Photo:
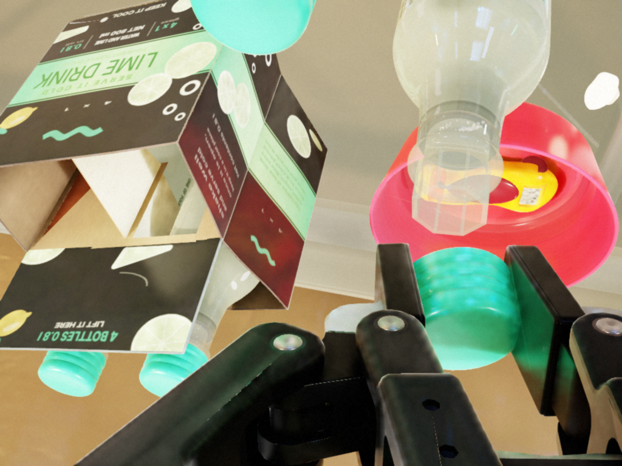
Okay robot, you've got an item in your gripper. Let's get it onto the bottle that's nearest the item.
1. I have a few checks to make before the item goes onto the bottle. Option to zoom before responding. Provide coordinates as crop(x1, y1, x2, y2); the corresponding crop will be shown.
crop(350, 130, 590, 370)
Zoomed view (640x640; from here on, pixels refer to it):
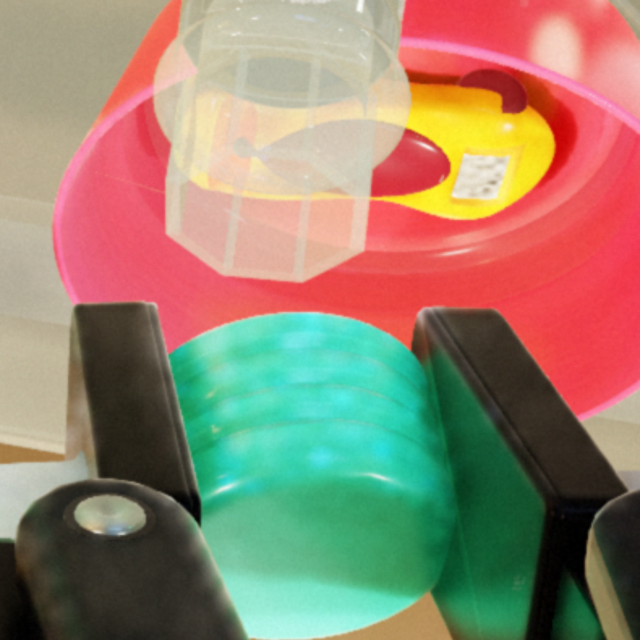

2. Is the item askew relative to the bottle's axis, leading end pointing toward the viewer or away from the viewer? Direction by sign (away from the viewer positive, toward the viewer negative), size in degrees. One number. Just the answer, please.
3.7

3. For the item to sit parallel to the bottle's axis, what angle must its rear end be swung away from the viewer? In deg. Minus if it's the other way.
3.7

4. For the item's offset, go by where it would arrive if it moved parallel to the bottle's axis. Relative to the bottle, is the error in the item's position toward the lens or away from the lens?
Toward the lens

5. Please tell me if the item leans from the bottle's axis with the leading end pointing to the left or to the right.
left

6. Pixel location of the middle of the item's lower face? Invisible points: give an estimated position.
(276, 404)

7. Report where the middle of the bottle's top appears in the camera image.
(265, 215)

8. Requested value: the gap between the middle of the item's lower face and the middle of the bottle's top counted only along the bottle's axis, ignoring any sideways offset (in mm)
23.9

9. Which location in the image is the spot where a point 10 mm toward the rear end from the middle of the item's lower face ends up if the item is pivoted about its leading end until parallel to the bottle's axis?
(266, 499)

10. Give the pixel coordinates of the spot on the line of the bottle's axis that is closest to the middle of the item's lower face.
(240, 415)
